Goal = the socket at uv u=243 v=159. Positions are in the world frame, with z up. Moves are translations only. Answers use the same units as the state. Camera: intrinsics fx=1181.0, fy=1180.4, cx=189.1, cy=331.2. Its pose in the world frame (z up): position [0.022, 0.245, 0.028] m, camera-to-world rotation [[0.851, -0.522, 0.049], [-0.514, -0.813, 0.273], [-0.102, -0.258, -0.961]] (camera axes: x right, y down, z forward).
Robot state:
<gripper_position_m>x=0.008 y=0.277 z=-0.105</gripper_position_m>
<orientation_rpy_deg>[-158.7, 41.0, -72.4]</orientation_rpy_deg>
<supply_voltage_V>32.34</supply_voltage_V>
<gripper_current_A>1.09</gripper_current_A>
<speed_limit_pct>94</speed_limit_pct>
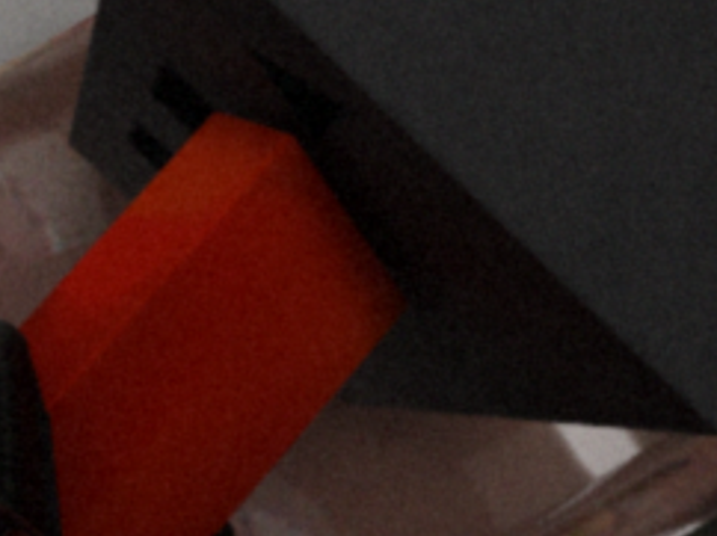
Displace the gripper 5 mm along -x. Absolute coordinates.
x=0.003 y=0.277 z=-0.105
